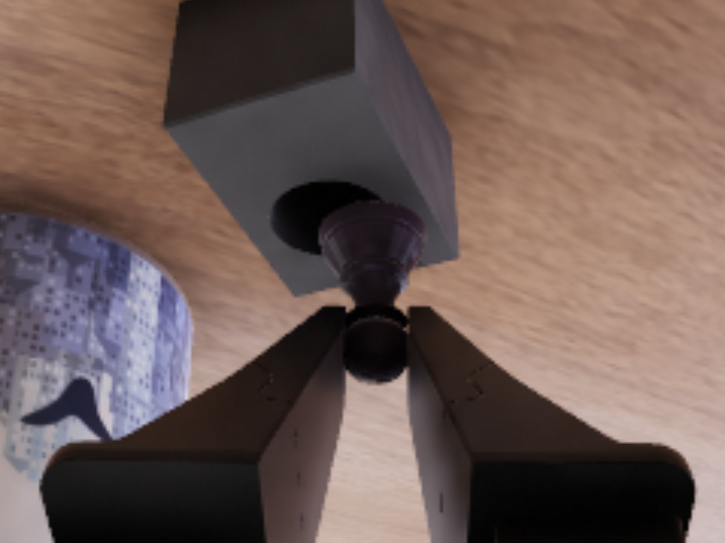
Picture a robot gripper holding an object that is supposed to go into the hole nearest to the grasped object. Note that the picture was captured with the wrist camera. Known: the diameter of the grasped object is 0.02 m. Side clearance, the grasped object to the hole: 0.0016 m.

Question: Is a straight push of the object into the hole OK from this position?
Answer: Not yet. Move the object 8 mm left and 4 mm farther from the camera. Then push it straight in.
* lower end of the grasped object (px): (372, 234)
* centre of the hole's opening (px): (329, 219)
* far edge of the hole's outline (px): (330, 255)
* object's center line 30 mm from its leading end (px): (376, 371)
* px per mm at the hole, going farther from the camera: 3.2
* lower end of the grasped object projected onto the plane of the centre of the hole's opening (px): (371, 204)
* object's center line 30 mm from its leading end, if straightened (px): (374, 372)
